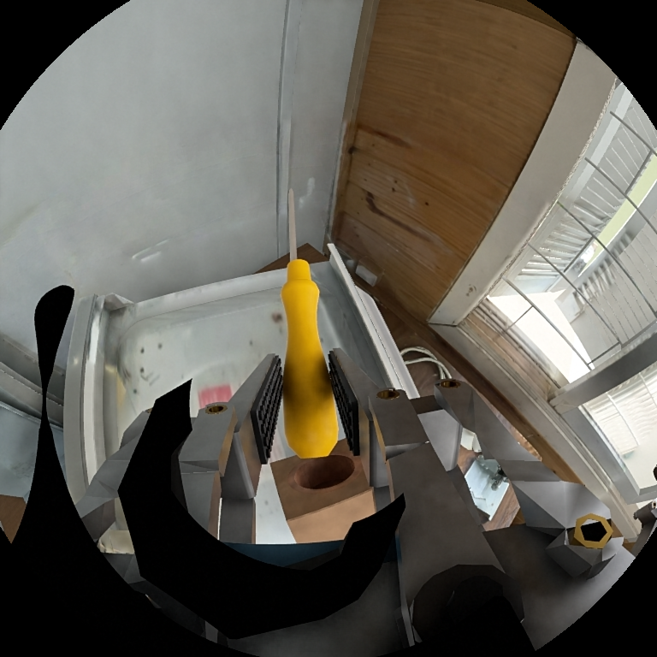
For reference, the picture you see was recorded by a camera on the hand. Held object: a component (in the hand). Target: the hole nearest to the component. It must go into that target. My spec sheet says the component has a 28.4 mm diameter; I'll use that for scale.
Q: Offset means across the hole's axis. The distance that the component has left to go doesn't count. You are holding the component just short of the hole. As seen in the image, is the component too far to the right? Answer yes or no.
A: No
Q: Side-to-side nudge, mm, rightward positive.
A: 3.1 mm
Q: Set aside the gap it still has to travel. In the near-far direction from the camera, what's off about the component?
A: It's too near the camera.
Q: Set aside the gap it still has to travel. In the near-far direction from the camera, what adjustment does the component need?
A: Move it farther from the camera.
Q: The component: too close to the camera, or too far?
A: Too close
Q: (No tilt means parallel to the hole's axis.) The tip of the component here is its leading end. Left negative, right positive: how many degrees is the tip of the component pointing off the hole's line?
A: -9.0°
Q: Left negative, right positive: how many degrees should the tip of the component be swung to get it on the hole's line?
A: 9.0°
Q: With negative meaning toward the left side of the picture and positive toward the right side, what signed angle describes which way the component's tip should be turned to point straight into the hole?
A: +9.0°
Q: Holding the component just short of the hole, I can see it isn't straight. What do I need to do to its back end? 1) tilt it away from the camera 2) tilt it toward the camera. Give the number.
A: 2
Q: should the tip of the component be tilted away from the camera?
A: yes
